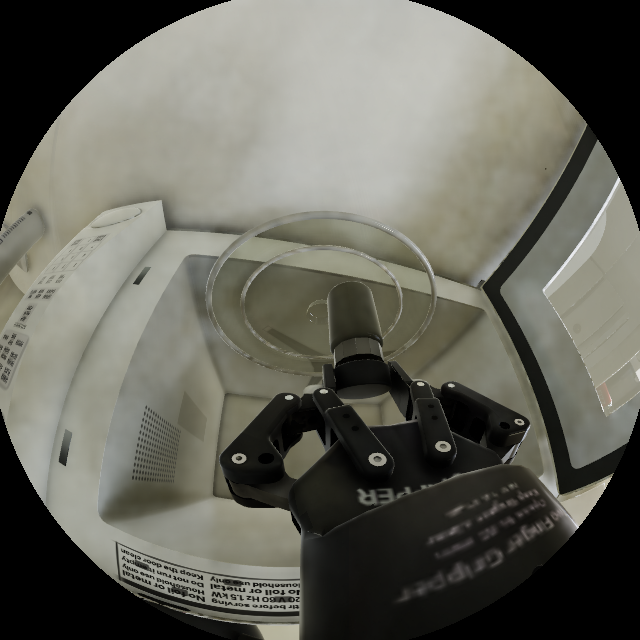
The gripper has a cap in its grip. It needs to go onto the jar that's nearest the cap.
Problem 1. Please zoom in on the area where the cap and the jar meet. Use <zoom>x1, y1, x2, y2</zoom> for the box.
<zoom>290, 310, 390, 410</zoom>
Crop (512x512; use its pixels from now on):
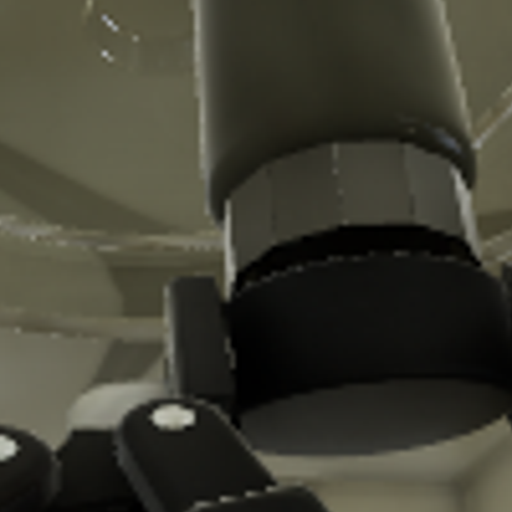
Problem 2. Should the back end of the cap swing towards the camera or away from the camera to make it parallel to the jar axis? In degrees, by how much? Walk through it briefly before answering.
Leading end at (359, 309)
10 mm back along its center line: (365, 375)
If it were straight, that would be at (367, 372)
The difference has a component of 3.0 px away from the camera
At about 2.79 px/mm, that's 3.0 / 2.79 = 1.1 mm
Its back end leans asin(1.1 / 10) = 6° that way, so its leading end points towards the camera
Answer: towards, 6°
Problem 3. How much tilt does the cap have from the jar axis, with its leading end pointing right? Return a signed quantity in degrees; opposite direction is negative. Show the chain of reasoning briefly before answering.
Leading end at (359, 309)
10 mm back along its center line: (365, 375)
If it were straight, that would be at (367, 372)
The difference has a component of 1.6 px left
At about 7.14 px/mm, that's 1.6 / 7.14 = 0.2 mm
Its back end leans asin(0.2 / 10) = 1° that way, so its leading end points right
Answer: +1
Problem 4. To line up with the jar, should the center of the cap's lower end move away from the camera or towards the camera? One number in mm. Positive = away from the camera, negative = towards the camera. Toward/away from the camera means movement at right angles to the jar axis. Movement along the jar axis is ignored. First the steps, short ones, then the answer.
Leading end at (359, 309), jar at (356, 289)
Gap along the axis ≈ 2.6 mm
Pushed straight on, it lands at (357, 293)
Its miss has a component of 4.8 px away from the camera
Scale that way ≈ 3.16 px/mm
Offset = 4.8 / 3.16 = 1.5 mm
Answer: -1.5
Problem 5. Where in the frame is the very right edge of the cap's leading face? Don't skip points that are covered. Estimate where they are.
(506, 290)
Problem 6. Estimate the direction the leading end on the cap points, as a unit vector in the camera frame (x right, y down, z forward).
[-0.02, -0.83, 0.55]
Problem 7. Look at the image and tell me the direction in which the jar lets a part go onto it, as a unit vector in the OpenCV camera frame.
[-0.02, -0.77, 0.64]
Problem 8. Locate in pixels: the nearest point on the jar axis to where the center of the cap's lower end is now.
(358, 304)
